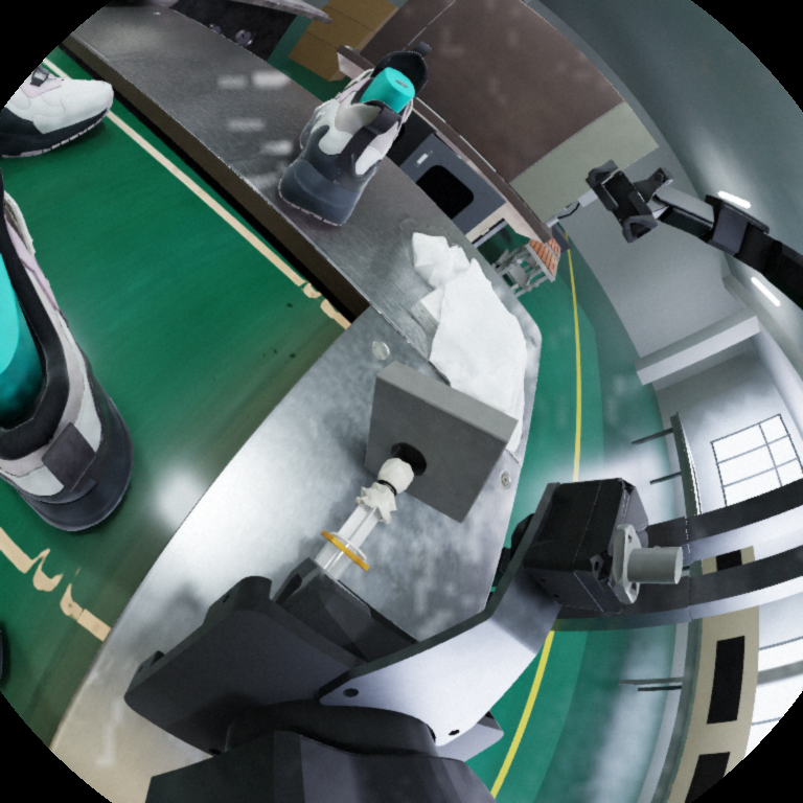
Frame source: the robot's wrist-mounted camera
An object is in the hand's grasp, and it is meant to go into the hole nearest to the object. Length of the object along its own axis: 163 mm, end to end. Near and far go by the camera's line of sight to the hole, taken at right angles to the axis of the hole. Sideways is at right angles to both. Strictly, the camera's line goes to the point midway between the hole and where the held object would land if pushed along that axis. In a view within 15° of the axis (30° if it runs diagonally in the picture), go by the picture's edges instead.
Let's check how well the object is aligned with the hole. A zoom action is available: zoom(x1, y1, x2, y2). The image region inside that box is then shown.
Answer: zoom(310, 420, 480, 590)
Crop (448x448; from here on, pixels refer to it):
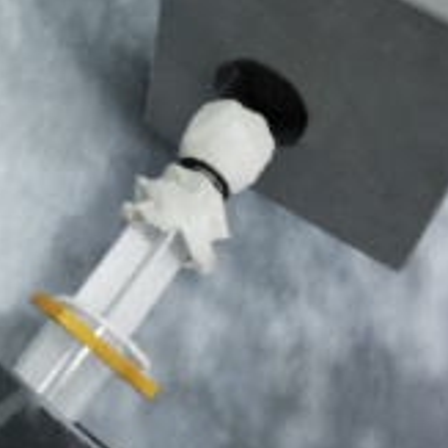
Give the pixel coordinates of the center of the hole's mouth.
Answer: (260, 104)
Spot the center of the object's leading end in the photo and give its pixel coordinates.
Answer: (249, 118)
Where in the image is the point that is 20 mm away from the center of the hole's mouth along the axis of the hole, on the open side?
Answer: (213, 161)
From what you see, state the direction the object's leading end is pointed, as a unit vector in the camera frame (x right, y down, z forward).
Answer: [0.51, -0.61, 0.60]
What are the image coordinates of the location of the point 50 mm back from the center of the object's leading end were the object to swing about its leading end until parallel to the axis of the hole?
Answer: (119, 274)
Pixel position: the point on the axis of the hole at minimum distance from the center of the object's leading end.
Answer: (253, 112)
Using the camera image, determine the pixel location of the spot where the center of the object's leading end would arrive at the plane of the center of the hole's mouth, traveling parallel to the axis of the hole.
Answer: (255, 110)
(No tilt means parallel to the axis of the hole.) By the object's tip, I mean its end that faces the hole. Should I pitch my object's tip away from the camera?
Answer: Yes.
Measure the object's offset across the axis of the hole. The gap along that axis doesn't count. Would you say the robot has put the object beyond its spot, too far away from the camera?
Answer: Yes
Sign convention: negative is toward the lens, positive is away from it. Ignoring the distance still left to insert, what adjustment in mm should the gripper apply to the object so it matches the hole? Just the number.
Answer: -2.8
